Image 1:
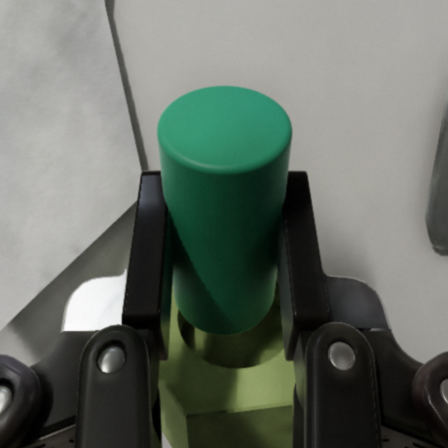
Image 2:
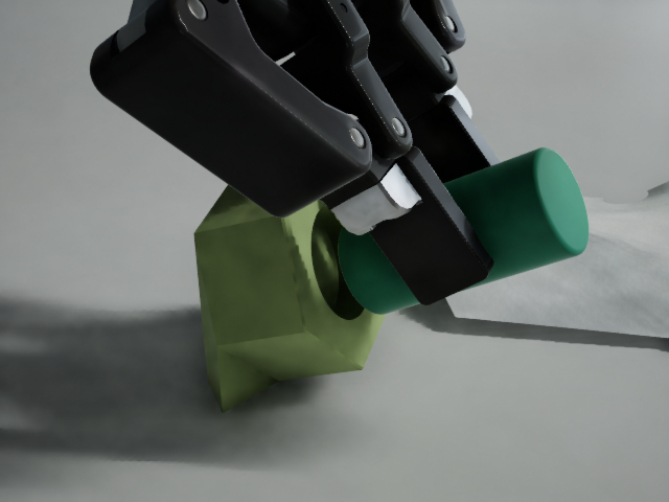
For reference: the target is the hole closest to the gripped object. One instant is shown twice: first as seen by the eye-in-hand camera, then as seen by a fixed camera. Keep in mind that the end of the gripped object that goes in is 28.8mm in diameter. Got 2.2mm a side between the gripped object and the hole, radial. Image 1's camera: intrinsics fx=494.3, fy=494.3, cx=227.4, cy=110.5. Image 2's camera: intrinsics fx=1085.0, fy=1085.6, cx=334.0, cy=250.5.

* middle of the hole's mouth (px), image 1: (236,313)
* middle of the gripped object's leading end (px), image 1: (224,288)
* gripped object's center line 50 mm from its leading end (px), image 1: (224,161)
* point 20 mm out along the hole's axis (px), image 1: (236,262)
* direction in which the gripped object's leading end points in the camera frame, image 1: [-0.01, 0.79, 0.61]
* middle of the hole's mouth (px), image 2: (342,261)
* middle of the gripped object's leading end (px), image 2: (366,266)
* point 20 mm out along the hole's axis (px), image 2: (405,249)
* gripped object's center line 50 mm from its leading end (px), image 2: (524,212)
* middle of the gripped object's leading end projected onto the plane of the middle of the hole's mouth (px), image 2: (351,268)
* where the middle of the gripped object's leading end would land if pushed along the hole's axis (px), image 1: (224,300)
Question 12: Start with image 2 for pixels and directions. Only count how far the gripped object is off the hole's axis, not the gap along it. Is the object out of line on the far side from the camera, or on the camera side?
On the far side from the camera, 5.0 mm.
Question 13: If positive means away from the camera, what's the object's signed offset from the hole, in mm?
+5.0 mm
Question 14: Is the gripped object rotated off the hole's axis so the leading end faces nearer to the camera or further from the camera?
further
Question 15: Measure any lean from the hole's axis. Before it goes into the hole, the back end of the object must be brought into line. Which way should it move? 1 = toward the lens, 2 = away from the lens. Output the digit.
2
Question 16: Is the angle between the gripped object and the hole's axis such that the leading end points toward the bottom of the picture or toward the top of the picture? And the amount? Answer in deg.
down, 7°
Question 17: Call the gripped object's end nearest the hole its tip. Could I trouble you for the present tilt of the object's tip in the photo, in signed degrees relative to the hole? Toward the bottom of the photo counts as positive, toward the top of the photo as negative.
+7°
